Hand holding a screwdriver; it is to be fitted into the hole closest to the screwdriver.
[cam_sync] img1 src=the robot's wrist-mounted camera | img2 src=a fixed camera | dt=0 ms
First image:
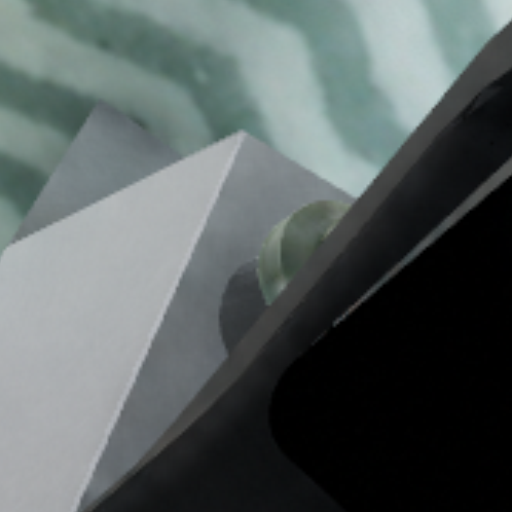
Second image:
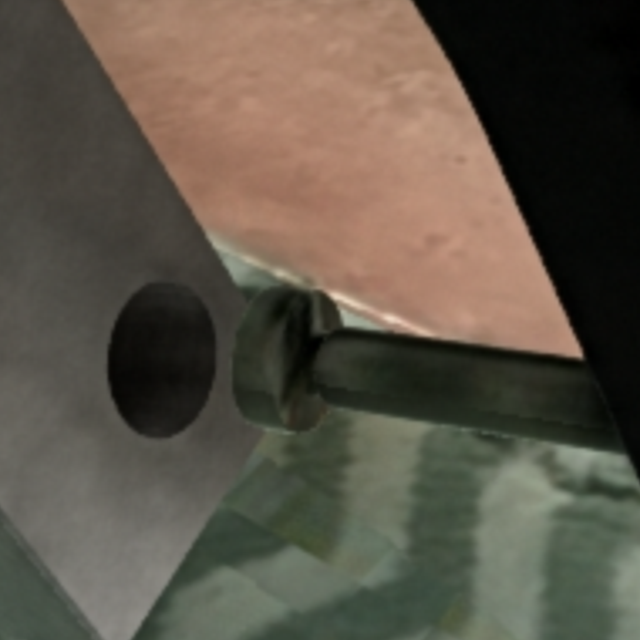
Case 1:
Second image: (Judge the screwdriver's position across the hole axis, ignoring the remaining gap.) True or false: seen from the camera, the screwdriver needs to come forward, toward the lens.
True

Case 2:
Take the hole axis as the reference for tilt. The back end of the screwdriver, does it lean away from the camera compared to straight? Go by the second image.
Yes

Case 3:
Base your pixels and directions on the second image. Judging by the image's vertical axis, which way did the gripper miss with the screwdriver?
Up

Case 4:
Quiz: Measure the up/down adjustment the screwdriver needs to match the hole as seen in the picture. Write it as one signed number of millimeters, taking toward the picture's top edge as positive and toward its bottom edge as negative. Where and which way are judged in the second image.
-0.9 mm

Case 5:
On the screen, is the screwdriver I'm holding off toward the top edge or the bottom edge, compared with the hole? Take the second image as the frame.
top

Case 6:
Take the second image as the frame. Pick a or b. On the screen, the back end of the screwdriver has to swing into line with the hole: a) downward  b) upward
b

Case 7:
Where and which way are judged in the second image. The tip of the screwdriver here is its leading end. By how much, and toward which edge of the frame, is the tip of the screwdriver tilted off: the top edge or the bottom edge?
3° toward the top edge

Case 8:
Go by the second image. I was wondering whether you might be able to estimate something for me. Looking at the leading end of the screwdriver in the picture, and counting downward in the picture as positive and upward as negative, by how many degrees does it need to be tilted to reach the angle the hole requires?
+3°
